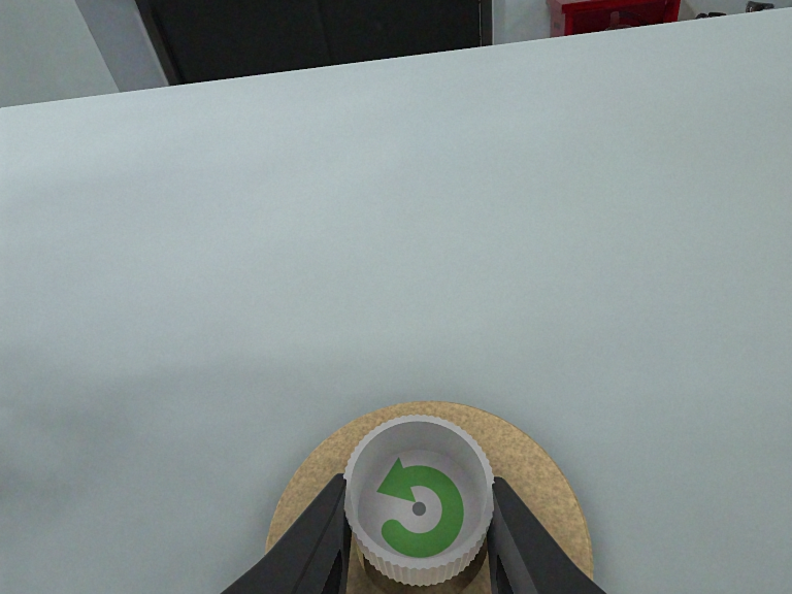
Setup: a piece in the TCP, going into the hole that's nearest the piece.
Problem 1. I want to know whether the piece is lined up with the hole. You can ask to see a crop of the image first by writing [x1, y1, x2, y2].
[280, 324, 550, 594]
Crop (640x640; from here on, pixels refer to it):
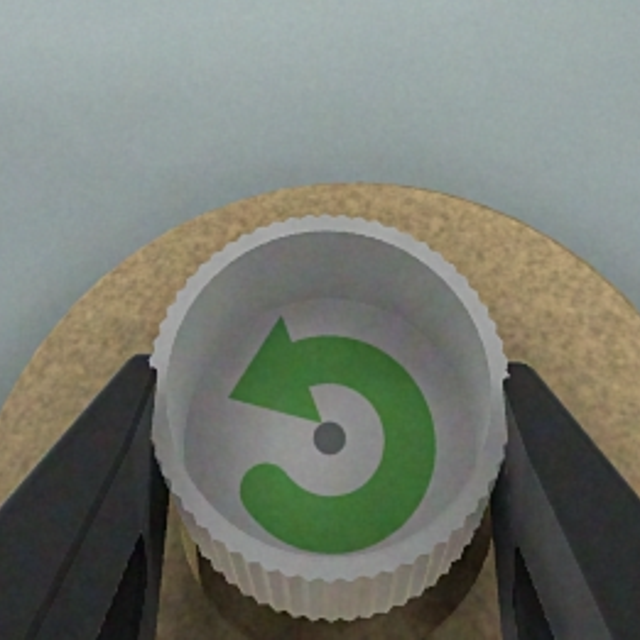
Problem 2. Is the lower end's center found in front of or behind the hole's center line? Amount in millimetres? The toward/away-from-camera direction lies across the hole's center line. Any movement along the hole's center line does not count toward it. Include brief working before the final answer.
Lower end at (329, 444), hole at (335, 486)
Gap along the axis ≈ 8.4 mm
Pushed straight in, it lands at (337, 483)
Its miss has a component of 2.1 px away from the viewer
Scale that way ≈ 9.82 px/mm
Offset = 2.1 / 9.82 = 0.2 mm
Answer: Behind, 0.2 mm
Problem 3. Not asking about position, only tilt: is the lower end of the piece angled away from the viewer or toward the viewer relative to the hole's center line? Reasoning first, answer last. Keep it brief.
If it were straight, the piece would be seen about 27° from end-on
It's seen about 18° from end-on
Its back end leans 27 - 18 = 9° toward the viewer, so its lower end points away from the viewer
Answer: Away
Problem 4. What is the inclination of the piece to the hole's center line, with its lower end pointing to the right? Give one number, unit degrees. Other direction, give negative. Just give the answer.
-3
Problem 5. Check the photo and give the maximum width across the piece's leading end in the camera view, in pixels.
330 px
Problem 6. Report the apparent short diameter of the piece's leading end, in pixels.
315 px
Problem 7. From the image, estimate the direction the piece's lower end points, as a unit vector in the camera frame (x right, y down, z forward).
[0.04, 0.67, 0.74]
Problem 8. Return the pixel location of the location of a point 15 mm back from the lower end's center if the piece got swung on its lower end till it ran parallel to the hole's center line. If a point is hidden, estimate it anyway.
(311, 364)
